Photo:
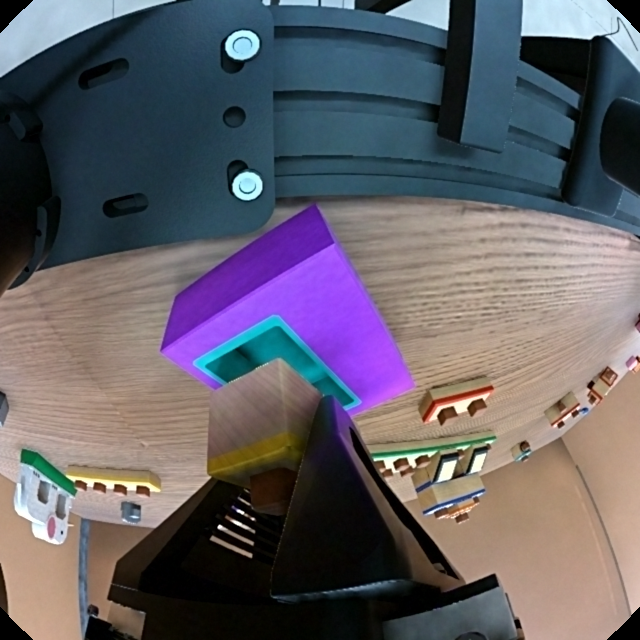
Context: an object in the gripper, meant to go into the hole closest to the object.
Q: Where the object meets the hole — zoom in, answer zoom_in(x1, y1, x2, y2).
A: zoom_in(100, 240, 390, 530)
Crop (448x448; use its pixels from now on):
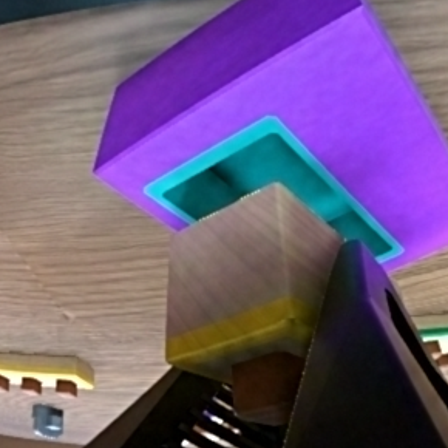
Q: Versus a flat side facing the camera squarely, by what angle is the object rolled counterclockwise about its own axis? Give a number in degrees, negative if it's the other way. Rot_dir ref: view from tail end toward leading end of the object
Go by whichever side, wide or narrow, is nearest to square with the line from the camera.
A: 30
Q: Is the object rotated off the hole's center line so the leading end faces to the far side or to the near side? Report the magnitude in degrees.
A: 1° to the far side
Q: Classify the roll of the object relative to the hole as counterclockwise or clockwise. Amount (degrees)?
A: 1° counterclockwise
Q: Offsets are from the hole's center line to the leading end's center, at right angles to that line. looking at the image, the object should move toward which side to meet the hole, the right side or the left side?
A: the left side
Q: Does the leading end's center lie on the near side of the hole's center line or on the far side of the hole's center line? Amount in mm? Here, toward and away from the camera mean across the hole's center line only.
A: 2.3 mm to the near side
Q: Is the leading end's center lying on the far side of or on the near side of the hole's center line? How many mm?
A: 2.3 mm to the near side
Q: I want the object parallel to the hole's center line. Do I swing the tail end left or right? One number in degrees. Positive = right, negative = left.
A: 1
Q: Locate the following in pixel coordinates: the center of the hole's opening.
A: (291, 228)
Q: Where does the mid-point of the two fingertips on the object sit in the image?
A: (304, 286)
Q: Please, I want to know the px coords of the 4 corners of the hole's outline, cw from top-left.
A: (159, 194), (274, 130), (394, 249), (302, 288)
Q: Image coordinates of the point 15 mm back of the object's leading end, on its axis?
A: (306, 315)
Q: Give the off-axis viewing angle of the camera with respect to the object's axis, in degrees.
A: 59
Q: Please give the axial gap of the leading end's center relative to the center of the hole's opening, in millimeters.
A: 13.5
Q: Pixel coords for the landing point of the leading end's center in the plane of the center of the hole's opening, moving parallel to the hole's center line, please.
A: (292, 223)
